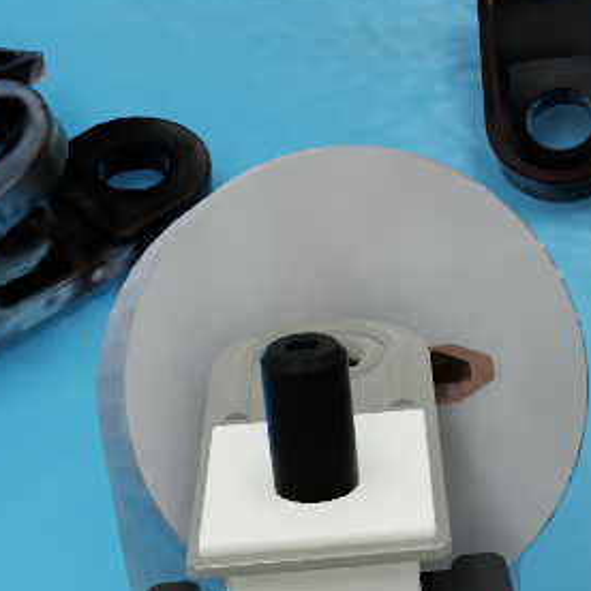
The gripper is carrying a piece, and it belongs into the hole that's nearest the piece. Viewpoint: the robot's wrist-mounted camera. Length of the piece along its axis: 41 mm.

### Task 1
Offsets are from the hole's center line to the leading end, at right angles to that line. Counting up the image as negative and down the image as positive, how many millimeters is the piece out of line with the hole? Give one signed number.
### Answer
-4.9 mm

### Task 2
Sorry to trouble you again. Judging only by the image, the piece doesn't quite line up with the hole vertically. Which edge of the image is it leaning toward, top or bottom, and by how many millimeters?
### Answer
Top, 4.9 mm

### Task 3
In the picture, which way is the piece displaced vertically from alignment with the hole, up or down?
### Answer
Up

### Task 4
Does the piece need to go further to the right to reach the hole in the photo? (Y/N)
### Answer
Y

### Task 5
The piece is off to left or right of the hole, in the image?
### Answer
Left

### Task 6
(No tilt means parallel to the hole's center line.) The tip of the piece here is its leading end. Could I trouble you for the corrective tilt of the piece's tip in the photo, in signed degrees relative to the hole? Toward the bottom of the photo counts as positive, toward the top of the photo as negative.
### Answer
+25°

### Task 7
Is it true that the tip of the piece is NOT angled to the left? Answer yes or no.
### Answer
yes

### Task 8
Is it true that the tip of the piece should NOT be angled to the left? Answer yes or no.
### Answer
no

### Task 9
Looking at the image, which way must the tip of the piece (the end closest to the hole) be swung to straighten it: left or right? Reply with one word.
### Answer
left
